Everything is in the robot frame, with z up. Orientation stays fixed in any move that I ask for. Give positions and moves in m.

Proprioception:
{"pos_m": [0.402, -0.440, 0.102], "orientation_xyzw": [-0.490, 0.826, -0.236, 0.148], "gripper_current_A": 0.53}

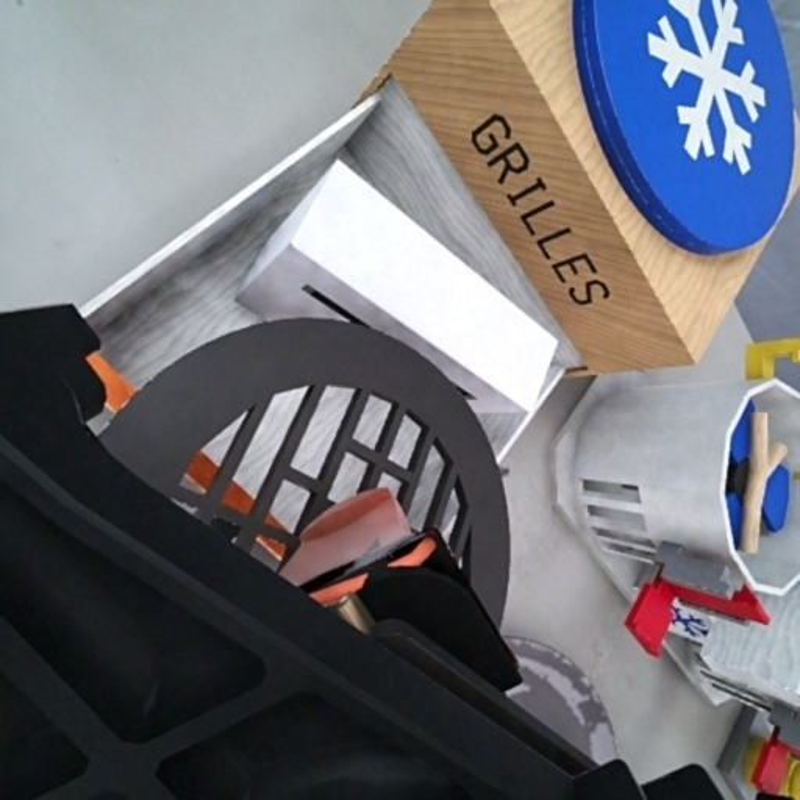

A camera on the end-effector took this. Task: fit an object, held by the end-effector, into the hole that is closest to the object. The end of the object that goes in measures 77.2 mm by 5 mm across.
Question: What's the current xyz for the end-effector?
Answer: [0.402, -0.440, 0.102]
